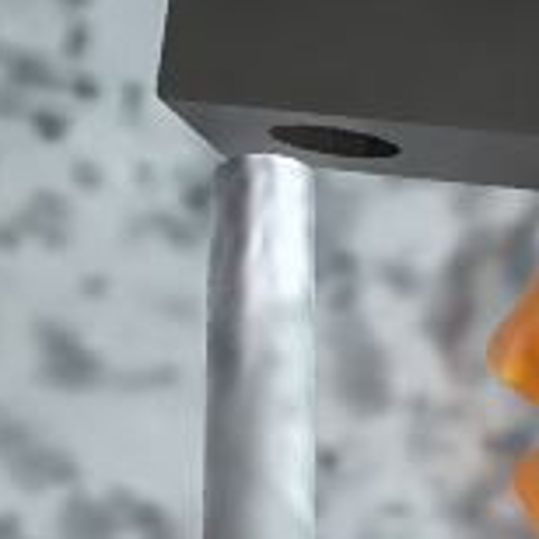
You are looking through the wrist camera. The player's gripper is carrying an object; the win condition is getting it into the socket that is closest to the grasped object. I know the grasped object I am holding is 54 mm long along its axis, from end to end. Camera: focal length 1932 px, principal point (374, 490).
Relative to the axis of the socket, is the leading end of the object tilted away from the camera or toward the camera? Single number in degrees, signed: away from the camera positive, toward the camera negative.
17

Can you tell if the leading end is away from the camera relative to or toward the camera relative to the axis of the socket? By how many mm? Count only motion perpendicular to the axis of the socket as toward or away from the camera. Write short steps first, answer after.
Leading end at (262, 177), socket at (334, 142)
Gap along the axis ≈ 3.5 mm
Pushed straight in, it lands at (269, 133)
Its miss has a component of 1.2 px away from the camera
Scale that way ≈ 2.71 px/mm
Offset = 1.2 / 2.71 = 0.4 mm
Answer: 0.4 mm away

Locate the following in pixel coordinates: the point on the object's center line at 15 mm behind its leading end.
(260, 361)

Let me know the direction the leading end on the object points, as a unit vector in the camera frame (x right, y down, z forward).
[-0.01, -0.95, 0.30]

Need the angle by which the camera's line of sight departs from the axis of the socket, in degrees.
78

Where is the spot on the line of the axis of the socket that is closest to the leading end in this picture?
(328, 186)
